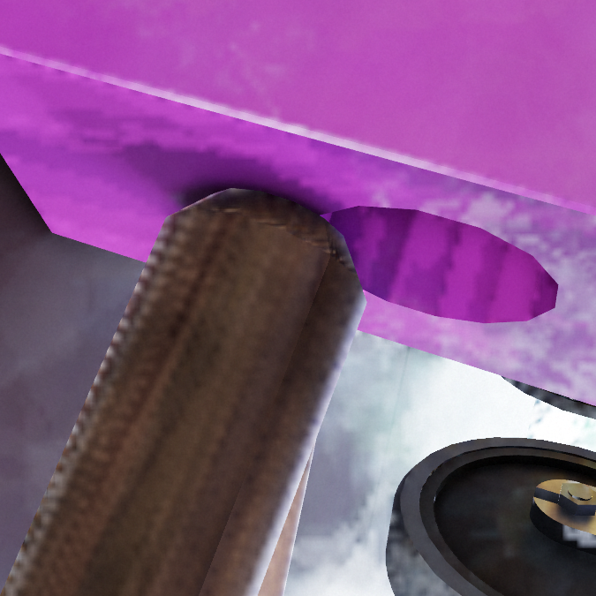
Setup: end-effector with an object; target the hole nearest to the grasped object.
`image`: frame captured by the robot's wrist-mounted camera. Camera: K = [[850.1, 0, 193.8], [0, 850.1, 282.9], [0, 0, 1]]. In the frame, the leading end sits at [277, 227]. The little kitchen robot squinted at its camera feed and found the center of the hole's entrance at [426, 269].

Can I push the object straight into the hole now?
No. Shift the object 20.4 mm right. Then slide it straight in.
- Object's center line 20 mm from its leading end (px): [223, 362]
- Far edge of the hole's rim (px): [404, 307]
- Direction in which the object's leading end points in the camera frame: [0.38, -0.88, 0.28]

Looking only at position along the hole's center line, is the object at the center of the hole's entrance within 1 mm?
Yes
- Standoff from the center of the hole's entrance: 0.8 mm
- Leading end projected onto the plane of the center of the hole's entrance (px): [279, 222]
